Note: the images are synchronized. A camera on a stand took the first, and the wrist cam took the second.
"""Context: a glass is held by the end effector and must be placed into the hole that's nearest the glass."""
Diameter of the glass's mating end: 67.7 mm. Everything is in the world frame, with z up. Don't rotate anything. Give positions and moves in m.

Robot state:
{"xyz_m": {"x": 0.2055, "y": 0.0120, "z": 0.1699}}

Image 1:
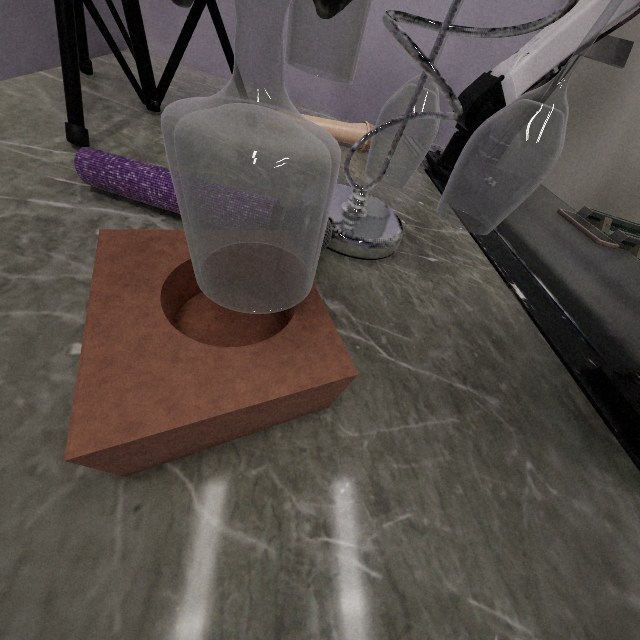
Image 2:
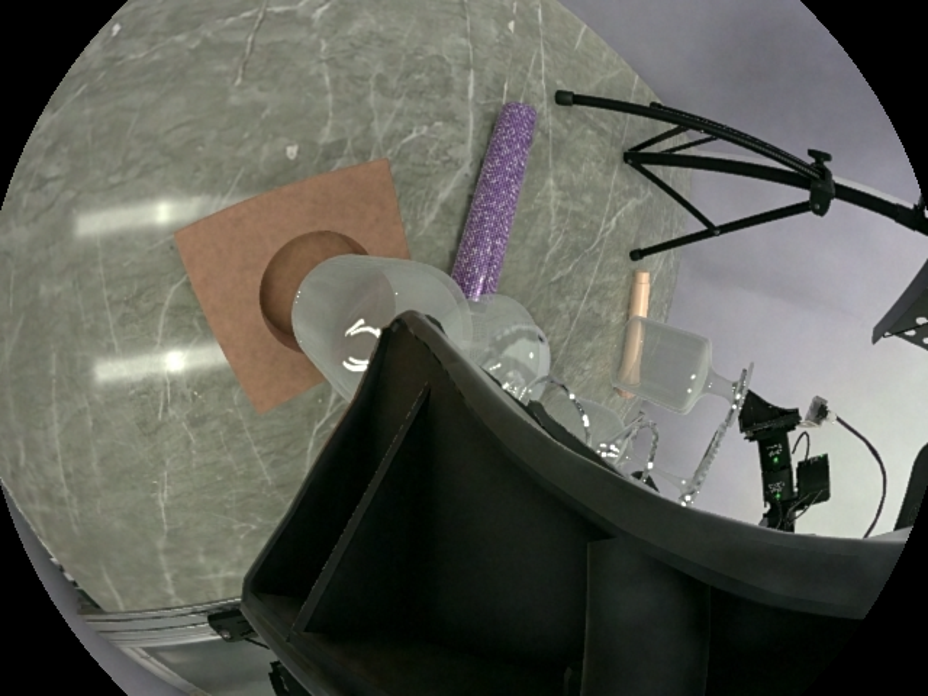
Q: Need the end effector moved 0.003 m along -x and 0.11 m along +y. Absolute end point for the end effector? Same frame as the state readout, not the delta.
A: {"x": 0.2025, "y": 0.1220, "z": 0.1699}
